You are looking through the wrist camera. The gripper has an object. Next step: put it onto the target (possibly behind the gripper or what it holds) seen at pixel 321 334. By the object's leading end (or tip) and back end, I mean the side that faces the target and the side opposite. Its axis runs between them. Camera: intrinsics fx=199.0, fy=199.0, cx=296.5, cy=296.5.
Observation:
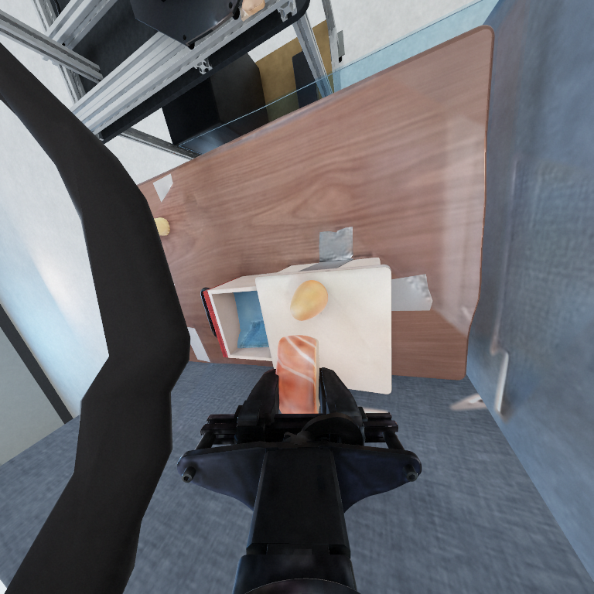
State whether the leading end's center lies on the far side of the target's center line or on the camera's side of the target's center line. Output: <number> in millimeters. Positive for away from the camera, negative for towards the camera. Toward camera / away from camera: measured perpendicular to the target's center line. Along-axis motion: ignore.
-7.9
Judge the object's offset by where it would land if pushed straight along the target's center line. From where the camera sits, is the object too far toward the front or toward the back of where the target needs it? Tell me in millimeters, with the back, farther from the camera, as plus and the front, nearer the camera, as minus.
-7.9 mm
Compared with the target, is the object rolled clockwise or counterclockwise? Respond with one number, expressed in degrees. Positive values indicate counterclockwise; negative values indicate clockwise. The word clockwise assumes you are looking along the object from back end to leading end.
-1
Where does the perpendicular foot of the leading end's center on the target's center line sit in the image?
[301, 376]
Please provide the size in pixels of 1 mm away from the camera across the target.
0.7
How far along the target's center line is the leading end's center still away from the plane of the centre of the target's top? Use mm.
69.0 mm
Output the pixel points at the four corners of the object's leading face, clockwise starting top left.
[284, 335], [318, 336], [321, 401], [286, 398]
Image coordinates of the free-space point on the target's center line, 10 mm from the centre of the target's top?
[319, 339]
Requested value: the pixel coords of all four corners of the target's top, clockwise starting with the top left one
[253, 276], [391, 265], [392, 395], [275, 379]
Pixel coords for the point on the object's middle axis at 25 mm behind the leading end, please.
[294, 381]
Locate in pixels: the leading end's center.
[302, 368]
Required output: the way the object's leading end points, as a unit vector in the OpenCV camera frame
[0.25, -0.02, 0.97]
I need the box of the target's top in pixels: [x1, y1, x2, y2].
[253, 265, 392, 395]
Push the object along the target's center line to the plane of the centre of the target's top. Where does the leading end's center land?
[322, 328]
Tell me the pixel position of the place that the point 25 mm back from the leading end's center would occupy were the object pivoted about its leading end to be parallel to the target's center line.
[291, 390]
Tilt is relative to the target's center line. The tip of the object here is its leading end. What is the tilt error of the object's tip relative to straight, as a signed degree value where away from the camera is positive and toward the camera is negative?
+19°
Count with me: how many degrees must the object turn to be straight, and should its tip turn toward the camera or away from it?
19 degrees, toward the camera.
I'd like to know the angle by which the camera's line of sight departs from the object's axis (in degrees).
24°
